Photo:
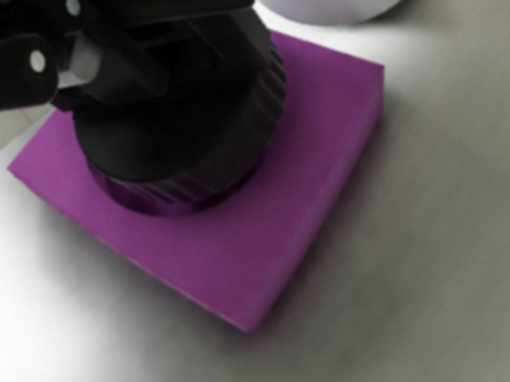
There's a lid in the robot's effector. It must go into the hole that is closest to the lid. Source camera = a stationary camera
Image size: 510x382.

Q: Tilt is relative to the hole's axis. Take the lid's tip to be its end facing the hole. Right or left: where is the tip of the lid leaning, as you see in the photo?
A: right
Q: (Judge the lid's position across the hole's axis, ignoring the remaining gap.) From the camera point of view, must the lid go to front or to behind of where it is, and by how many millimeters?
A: To behind, 3 mm
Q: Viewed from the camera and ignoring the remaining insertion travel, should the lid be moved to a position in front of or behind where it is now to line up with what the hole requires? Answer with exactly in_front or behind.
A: behind
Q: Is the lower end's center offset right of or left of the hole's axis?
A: right
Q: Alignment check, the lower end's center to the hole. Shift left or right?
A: left
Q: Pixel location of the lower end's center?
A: (192, 106)
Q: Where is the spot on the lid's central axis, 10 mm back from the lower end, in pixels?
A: (177, 93)
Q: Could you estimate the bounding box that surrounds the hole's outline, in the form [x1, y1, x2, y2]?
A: [84, 44, 275, 216]
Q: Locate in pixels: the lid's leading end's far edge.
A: (159, 42)
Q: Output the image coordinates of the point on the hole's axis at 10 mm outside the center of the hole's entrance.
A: (168, 110)
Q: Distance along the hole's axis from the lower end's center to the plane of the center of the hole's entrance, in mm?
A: 10 mm
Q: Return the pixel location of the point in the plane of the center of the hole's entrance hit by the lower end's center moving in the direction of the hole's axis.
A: (199, 120)
